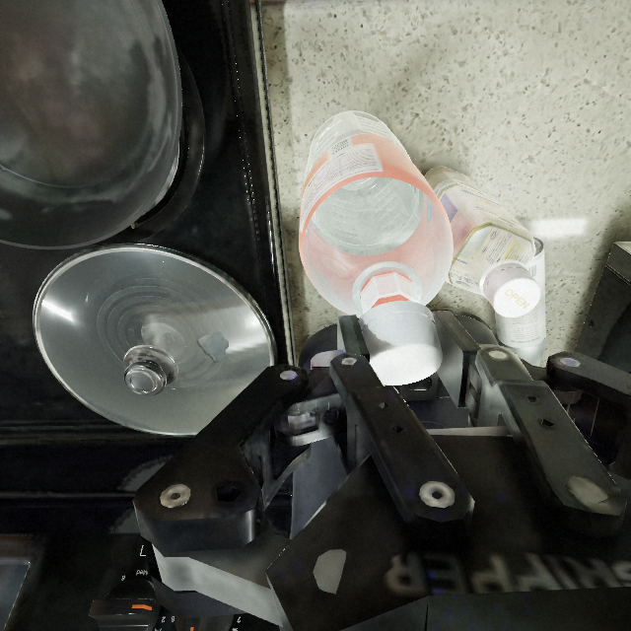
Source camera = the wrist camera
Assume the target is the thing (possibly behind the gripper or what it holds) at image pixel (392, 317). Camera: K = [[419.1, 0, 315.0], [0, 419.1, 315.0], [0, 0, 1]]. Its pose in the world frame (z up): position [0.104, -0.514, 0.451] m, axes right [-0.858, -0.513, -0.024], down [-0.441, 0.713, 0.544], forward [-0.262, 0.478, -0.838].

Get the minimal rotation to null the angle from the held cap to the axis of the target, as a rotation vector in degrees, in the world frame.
[15, 15, 0]
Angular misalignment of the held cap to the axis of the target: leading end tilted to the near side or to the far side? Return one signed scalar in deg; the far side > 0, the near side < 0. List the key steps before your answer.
If it were straight, the held cap would be seen about 35° from end-on
It's seen about 56° from end-on
Its back end leans 56 - 35 = 21° to the far side, so its leading end points to the near side
Answer: -21
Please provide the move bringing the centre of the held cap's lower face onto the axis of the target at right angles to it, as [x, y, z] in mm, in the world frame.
[-2.3, 1.7, 0.0]
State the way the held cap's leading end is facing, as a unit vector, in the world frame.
[0.25, -0.25, -0.94]
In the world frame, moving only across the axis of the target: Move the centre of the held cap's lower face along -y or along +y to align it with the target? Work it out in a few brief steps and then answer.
Move right ≈ 0.3 mm, along [-0.68, -0.74, 0.00]
Move to the far side ≈ 2.9 mm, along [-0.74, 0.68, 0.00]
y: 0.3 × -0.74 + 2.9 × 0.68 = 1.8 mm
Answer: +y
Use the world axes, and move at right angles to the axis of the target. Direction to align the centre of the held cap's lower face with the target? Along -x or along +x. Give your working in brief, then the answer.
Move right ≈ 0.3 mm, along [-0.68, -0.74, 0.00]
Move to the far side ≈ 2.9 mm, along [-0.74, 0.68, 0.00]
x: 0.3 × -0.68 + 2.9 × -0.74 = -2.4 mm
Answer: -x
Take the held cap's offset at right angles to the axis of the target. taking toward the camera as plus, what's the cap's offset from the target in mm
+2.9 mm
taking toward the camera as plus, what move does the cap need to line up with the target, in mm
-2.9 mm
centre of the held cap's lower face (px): [393, 324]
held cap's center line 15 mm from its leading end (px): [400, 355]
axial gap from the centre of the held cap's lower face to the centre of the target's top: 9.0 mm
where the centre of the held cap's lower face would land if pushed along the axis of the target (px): [390, 312]
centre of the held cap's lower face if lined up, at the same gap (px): [395, 329]
